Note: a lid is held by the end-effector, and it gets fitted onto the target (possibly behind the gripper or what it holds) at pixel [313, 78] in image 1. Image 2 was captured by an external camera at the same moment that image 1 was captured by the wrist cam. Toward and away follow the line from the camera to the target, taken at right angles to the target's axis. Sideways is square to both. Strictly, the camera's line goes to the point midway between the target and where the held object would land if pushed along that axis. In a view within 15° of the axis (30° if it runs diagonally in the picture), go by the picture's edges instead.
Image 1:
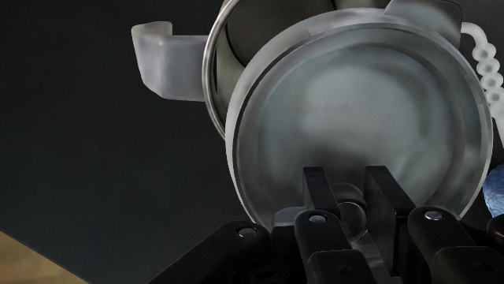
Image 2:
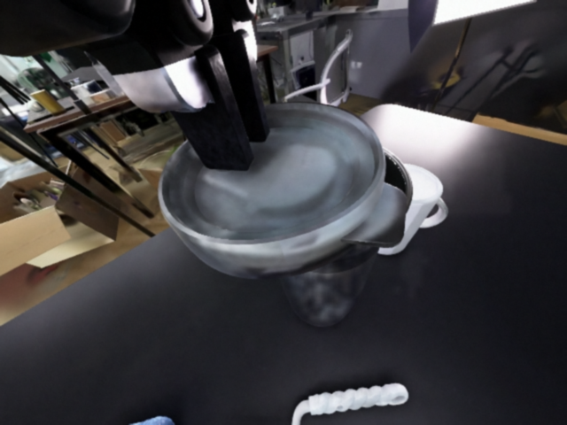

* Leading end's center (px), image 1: [349, 136]
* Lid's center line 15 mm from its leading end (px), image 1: [358, 149]
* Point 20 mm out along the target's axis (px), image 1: [320, 89]
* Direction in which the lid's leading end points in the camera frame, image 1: [-0.01, -0.31, 0.95]
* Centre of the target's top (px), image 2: [322, 175]
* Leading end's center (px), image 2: [275, 184]
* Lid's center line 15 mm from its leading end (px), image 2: [269, 158]
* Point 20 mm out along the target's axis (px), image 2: [324, 140]
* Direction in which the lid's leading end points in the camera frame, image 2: [0.14, 0.60, 0.79]
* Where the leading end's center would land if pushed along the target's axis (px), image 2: [277, 190]
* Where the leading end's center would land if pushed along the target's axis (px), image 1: [347, 132]
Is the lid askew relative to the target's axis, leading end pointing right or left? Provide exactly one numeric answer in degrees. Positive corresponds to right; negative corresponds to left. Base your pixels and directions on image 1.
-0.8
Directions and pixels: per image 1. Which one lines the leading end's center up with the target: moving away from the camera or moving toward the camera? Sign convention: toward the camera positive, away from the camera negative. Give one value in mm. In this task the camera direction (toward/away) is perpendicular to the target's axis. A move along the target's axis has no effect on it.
25.5
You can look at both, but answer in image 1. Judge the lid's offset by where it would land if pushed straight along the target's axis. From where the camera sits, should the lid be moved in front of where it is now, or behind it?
in front
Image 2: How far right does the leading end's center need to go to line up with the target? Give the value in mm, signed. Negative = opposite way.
24.4
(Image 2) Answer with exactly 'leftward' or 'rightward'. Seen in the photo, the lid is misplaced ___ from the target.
leftward
